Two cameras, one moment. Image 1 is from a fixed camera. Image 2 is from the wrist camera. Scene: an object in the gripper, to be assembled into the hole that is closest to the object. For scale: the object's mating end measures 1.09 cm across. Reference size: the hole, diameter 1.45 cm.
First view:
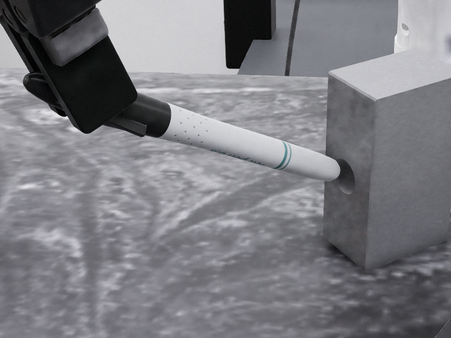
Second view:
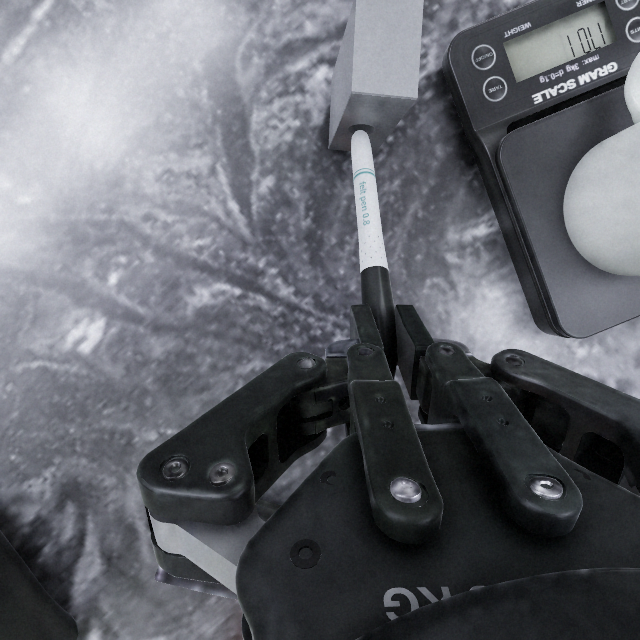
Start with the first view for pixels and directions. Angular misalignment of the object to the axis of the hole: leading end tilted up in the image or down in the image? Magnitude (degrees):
down, 24°
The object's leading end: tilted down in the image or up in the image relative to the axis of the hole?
down
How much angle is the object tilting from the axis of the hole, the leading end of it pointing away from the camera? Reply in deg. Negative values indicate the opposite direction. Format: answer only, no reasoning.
20
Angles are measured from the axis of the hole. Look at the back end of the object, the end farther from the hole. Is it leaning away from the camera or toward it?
Toward it
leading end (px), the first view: (335, 171)
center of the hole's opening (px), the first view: (343, 176)
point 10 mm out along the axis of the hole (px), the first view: (323, 183)
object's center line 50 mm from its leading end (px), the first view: (241, 143)
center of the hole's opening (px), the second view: (361, 129)
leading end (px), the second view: (359, 134)
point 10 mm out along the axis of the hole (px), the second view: (360, 148)
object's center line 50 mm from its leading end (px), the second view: (367, 207)
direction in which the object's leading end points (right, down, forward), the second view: [-0.04, -0.90, 0.43]
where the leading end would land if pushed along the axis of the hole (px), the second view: (359, 127)
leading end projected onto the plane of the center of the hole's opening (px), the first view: (342, 169)
